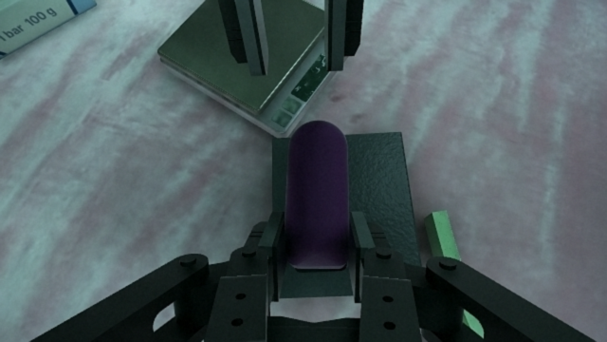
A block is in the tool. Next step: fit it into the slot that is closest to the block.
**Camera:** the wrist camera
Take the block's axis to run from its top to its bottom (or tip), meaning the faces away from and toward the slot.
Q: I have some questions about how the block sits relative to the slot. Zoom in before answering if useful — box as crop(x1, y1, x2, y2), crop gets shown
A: crop(190, 80, 420, 310)
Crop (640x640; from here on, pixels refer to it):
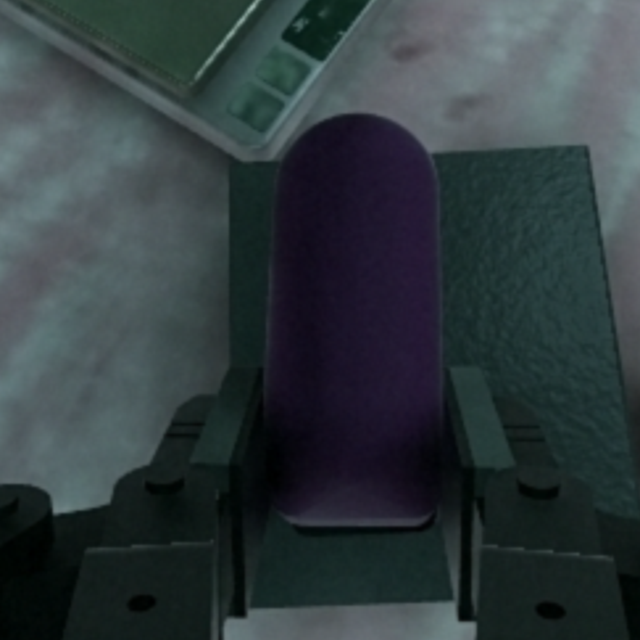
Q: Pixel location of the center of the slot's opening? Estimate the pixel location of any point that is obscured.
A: (356, 366)
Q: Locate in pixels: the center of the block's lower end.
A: (356, 343)
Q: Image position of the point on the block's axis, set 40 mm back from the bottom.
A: (353, 270)
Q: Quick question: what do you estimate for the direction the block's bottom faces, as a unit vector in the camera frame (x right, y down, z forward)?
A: [0.05, 0.35, 0.94]
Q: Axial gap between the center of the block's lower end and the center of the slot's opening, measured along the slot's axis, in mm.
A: Can't tell exactly when looking along the axis: roughly 20 to 41 mm. A look from the side would help.
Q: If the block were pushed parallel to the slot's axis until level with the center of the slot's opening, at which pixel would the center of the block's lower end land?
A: (356, 375)
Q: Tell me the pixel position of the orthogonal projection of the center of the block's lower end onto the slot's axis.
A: (356, 334)
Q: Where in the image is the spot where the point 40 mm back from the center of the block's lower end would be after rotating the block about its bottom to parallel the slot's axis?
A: (356, 272)
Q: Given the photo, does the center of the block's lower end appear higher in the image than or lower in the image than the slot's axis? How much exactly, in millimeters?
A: Lower, 1.8 mm
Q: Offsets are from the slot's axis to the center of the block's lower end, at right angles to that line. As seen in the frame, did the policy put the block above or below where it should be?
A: Below
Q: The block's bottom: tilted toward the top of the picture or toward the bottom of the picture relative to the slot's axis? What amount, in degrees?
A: Down, 0.4°
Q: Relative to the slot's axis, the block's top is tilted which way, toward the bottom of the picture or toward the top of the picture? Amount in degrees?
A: Up, 0.4°
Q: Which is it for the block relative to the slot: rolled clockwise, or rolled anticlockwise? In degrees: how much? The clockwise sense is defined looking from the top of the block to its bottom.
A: Clockwise, 3.2°
